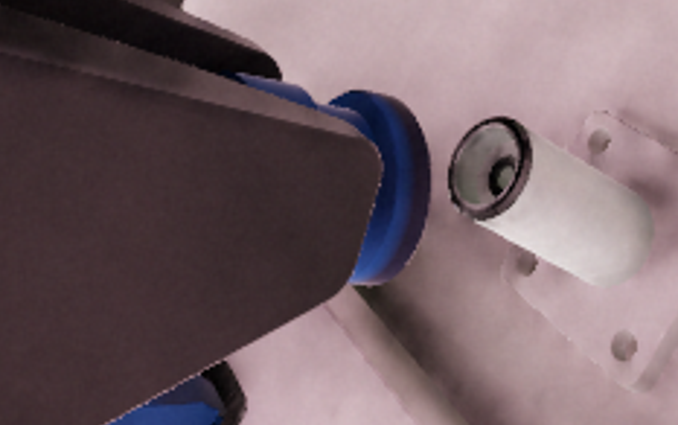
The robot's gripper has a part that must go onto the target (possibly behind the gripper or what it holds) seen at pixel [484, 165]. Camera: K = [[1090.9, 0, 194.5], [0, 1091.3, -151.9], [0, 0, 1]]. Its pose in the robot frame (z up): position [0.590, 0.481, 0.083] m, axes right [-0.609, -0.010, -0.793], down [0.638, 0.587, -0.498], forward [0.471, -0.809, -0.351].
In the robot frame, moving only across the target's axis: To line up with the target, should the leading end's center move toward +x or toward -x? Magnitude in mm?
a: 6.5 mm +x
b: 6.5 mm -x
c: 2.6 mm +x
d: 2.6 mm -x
b
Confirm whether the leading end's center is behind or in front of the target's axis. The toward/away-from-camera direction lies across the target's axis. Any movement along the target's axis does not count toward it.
behind
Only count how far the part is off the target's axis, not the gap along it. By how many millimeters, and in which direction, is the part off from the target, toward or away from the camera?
3.6 mm away from the camera
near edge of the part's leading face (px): (432, 220)
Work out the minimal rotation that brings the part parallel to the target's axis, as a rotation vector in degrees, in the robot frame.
[10, -12, 0]
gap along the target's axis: 5.3 mm
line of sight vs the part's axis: 55°
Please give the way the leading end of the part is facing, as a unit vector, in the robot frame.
[-0.20, -0.17, -0.96]
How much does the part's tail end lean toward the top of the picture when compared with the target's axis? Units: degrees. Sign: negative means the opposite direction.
-15
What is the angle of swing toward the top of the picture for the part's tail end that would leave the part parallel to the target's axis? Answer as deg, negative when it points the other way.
15
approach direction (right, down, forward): [0.79, 0.50, 0.35]
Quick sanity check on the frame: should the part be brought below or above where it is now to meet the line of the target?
Above
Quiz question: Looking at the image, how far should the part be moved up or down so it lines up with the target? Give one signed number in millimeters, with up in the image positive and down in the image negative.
+5.5 mm
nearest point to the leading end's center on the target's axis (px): (436, 137)
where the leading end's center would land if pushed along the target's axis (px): (426, 213)
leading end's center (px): (378, 188)
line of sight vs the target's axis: 49°
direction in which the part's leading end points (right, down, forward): [0.89, 0.25, 0.38]
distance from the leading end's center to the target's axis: 6.6 mm
